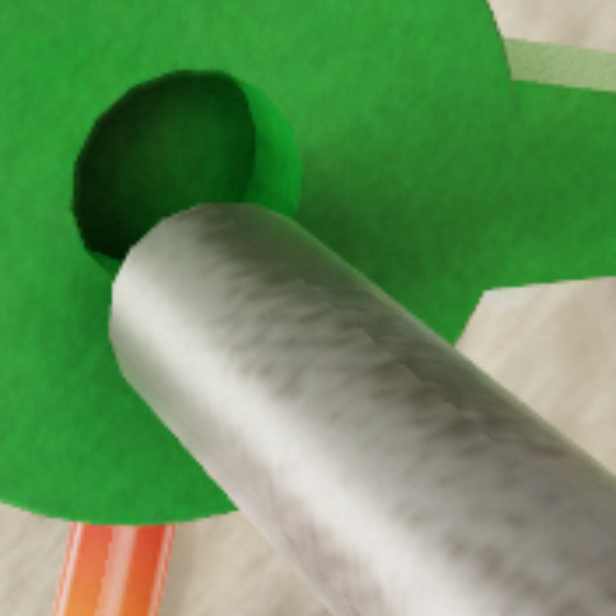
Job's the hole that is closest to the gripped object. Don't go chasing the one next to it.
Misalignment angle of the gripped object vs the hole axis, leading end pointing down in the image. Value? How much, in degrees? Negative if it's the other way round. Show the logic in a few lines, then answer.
Leading end at (211, 301)
50 mm back along its center line: (433, 512)
If it were straight, that would be at (429, 502)
The difference has a component of 11.6 px down in the image
At about 11.65 px/mm, that's 11.6 / 11.65 = 1.0 mm
Its back end leans asin(1.0 / 50) = 1° that way, so its leading end points up in the image
=> -1
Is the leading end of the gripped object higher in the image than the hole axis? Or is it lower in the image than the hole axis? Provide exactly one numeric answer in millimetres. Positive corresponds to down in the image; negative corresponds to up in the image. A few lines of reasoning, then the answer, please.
Leading end at (211, 301), hole at (189, 186)
Gap along the axis ≈ 5.8 mm
Pushed straight in, it lands at (191, 283)
Its miss has a component of 96.3 px down in the image
Scale that way ≈ 9.72 px/mm
Offset = 96.3 / 9.72 = 9.9 mm
=> 9.9
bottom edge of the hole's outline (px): (198, 299)
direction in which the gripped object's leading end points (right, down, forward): [-0.50, -0.32, 0.80]
